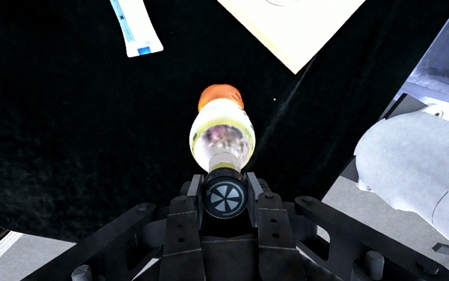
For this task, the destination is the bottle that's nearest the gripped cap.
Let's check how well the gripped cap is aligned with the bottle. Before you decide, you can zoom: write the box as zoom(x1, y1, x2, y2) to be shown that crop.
zoom(180, 140, 280, 240)
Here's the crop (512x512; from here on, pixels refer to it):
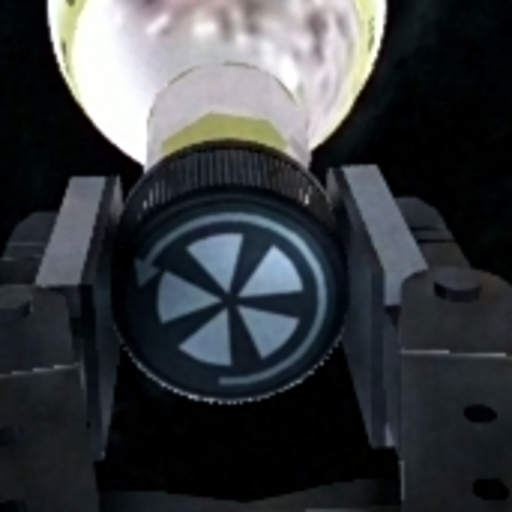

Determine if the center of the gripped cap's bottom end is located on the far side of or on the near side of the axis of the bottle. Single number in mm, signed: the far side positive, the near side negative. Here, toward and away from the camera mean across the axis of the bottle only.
3.2

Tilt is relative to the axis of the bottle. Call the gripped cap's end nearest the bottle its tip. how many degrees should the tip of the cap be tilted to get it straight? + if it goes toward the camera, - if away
+11.5°

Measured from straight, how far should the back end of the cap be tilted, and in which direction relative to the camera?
11.5°, away from the camera
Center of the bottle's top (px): [226, 175]
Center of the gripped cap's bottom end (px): [227, 241]
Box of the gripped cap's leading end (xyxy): [117, 138, 337, 339]
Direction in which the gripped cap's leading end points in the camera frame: [-0.02, -0.25, 0.97]
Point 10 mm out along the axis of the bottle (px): [228, 215]
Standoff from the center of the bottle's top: 11.7 mm
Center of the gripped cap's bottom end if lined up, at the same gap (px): [229, 223]
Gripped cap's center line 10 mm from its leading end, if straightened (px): [229, 289]
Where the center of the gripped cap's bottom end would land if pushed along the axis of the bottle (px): [224, 192]
